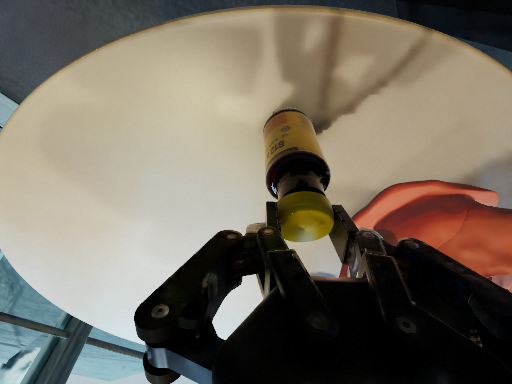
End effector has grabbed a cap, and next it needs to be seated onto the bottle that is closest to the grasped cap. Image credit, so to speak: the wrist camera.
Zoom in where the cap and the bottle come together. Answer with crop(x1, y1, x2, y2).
crop(250, 140, 350, 240)
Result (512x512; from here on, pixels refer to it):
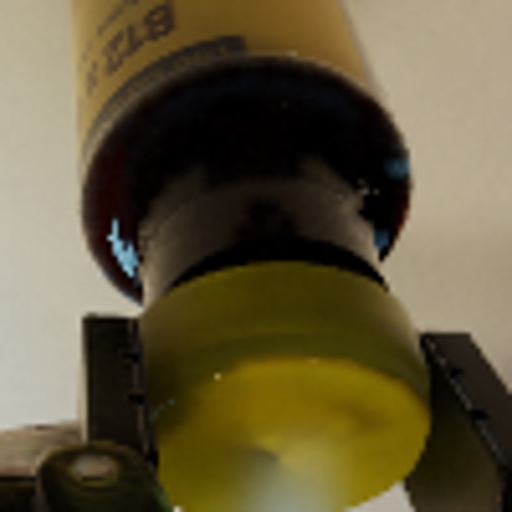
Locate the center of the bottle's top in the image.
[270, 330]
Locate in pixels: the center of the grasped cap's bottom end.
[264, 360]
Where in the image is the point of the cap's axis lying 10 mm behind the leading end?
[273, 422]
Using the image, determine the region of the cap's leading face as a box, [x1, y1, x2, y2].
[117, 263, 416, 442]
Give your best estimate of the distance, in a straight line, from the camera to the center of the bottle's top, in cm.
17.3 cm
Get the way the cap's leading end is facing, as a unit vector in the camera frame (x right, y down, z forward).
[0.01, -0.75, 0.66]
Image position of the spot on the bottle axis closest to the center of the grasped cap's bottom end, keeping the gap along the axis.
[273, 343]
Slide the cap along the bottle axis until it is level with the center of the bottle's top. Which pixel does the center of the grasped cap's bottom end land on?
[262, 346]
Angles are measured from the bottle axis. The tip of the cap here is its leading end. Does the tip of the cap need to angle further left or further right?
Further left
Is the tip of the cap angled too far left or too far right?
Too far right
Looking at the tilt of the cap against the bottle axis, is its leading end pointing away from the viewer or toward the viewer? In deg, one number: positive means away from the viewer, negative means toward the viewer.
-7
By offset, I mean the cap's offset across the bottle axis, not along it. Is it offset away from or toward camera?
Away
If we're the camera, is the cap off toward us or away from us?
away from us
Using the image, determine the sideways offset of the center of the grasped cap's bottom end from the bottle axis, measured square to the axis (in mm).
3.3
